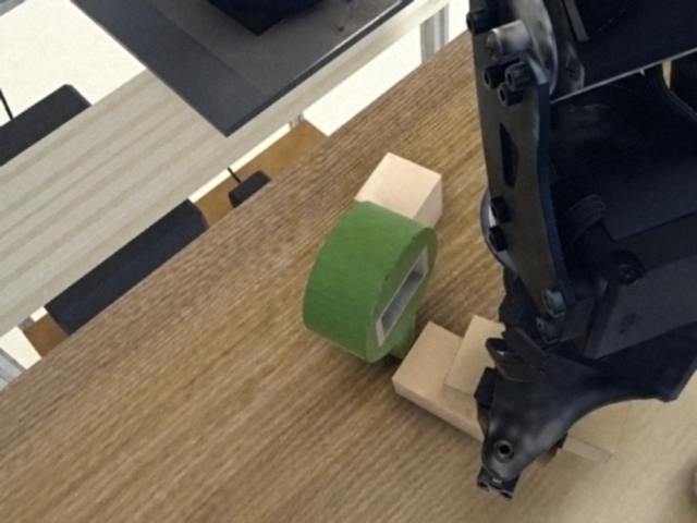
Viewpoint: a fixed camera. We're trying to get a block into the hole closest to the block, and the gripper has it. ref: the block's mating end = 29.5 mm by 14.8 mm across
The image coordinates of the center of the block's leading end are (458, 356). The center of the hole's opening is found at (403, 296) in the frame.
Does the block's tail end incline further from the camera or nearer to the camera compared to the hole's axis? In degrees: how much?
Further, 2°
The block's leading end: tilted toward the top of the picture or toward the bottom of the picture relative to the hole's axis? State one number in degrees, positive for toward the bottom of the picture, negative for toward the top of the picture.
5
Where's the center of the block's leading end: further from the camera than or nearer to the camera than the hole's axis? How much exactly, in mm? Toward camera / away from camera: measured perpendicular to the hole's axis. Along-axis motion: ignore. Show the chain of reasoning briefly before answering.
Leading end at (458, 356), hole at (403, 296)
Gap along the axis ≈ 29.1 mm
Pushed straight in, it lands at (389, 322)
Its miss has a component of 1.4 px nearer to the camera
Scale that way ≈ 0.73 px/mm
Offset = 1.4 / 0.73 = 1.9 mm
Answer: Nearer, 1.9 mm
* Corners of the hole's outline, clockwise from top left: (422, 253), (423, 275), (384, 338), (381, 318)
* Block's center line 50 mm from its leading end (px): (594, 409)
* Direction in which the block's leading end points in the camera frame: [-0.89, -0.33, 0.32]
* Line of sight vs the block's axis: 82°
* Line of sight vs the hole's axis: 74°
